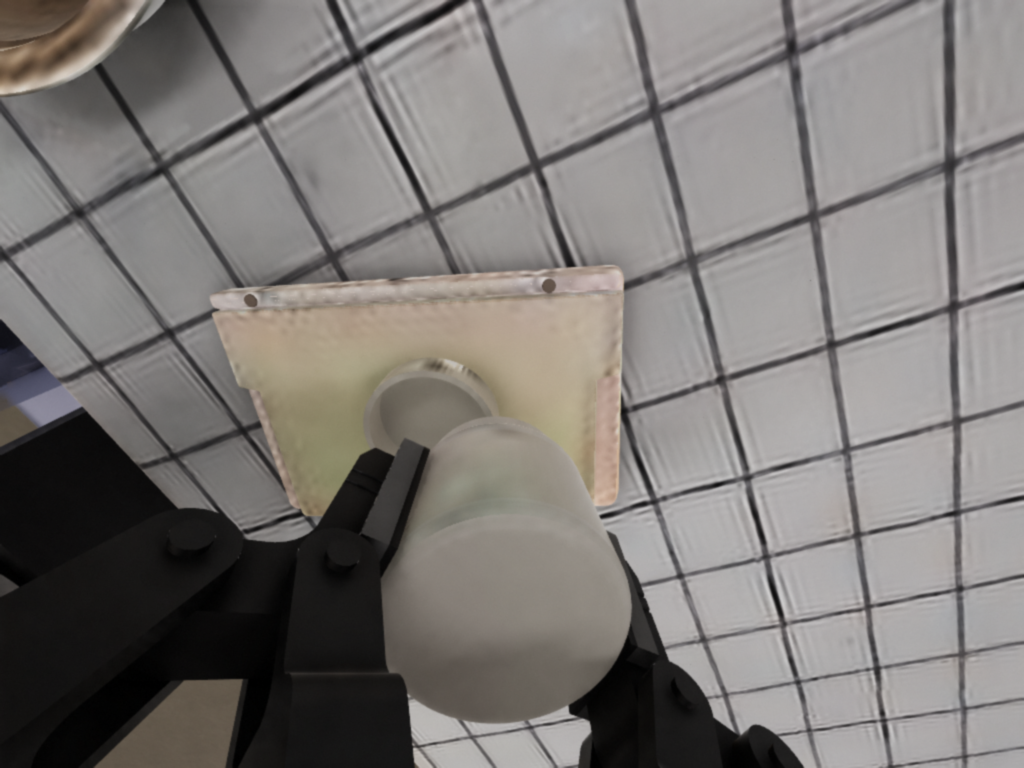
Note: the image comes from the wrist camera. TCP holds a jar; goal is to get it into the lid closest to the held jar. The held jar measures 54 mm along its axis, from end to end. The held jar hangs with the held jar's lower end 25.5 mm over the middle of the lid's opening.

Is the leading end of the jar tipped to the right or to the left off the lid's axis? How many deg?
left, 4 degrees

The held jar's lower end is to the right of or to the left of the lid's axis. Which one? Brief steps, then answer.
Leading end at (495, 483), lid at (429, 432)
Gap along the axis ≈ 25.5 mm
Pushed straight in, it lands at (502, 437)
Its miss has a component of 71.1 px to the right
Scale that way ≈ 2.89 px/mm
Offset = 71.1 / 2.89 = 24.6 mm
So: right

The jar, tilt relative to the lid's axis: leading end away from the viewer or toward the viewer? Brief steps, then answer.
If it were straight, the jar would be seen about 38° from end-on
It's seen about 28° from end-on
Its rear end leans 38 - 28 = 10° toward the viewer, so its leading end points away from the viewer
So: away
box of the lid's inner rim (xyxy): [369, 376, 489, 482]
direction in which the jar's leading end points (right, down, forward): [-0.07, -0.27, 0.96]
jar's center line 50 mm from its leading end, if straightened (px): (471, 645)
